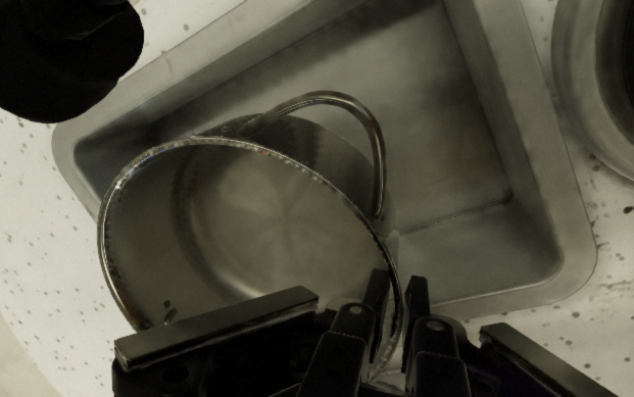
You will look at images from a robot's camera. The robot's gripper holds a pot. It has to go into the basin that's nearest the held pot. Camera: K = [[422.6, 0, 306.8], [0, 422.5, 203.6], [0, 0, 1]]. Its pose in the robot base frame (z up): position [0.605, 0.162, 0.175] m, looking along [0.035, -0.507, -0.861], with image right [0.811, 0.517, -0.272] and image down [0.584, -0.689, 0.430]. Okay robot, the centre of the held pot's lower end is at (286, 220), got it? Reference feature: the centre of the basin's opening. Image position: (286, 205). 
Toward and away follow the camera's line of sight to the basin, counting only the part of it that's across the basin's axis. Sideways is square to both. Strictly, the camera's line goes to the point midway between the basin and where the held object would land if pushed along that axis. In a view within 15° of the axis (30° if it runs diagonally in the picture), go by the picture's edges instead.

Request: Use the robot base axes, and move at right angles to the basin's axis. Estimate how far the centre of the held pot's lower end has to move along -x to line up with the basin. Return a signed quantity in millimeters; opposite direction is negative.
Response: 4.3
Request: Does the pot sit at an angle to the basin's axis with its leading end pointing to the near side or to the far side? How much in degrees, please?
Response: 1° to the near side
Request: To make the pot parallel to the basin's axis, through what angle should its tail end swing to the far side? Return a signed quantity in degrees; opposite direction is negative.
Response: -1
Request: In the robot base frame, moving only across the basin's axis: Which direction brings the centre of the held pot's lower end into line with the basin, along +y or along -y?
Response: +y
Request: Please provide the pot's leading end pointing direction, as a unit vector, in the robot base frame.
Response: [0.00, 0.01, -1.00]
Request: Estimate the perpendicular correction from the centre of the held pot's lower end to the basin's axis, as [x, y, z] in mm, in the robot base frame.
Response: [-4.3, 4.9, 0.0]
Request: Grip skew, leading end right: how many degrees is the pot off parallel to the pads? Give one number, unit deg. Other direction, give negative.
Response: 1
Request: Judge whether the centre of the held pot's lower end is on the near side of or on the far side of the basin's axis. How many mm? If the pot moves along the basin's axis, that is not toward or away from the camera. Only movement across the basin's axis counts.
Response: 4.9 mm to the far side
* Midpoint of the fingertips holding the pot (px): (397, 292)
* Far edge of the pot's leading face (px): (244, 279)
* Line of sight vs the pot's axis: 35°
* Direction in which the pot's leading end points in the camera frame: [0.27, -0.44, 0.85]
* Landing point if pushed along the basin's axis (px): (288, 216)
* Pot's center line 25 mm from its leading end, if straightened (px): (269, 244)
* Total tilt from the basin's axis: 1°
